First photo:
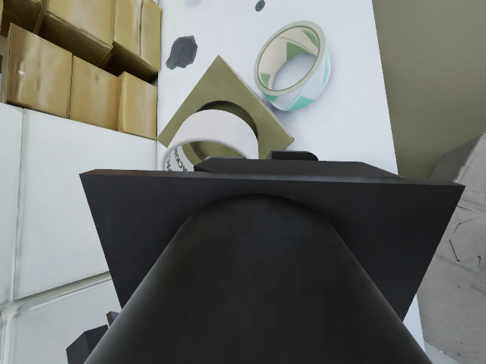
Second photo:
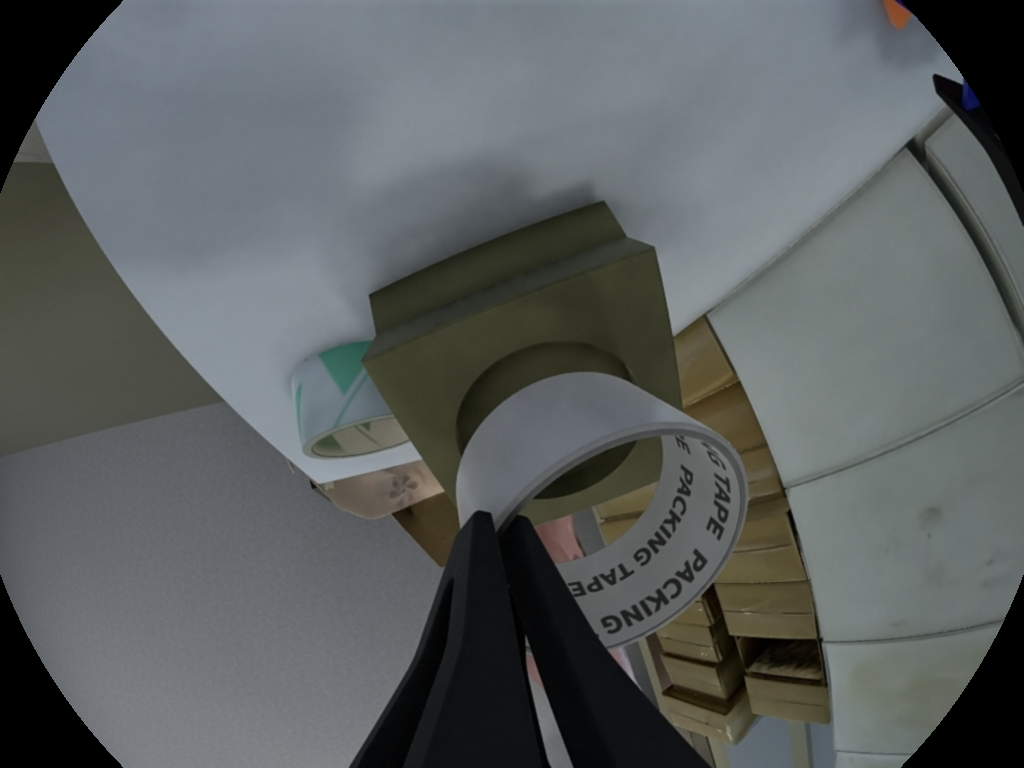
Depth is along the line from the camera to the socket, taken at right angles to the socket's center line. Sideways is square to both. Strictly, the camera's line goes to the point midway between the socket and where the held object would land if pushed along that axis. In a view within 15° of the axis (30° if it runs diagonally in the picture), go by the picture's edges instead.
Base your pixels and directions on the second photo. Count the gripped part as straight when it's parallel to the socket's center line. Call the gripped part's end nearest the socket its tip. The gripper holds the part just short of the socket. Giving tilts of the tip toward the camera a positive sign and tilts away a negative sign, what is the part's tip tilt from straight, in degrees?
-11°
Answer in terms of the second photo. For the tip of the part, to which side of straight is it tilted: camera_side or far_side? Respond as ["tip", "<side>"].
["tip", "far_side"]
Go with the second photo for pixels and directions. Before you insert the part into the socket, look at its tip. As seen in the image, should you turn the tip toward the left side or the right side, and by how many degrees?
The right side, 10 degrees
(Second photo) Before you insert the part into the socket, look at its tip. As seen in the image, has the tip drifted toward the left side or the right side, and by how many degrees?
The left side, 10 degrees
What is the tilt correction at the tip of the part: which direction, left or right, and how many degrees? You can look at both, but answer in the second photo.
Right, 10°
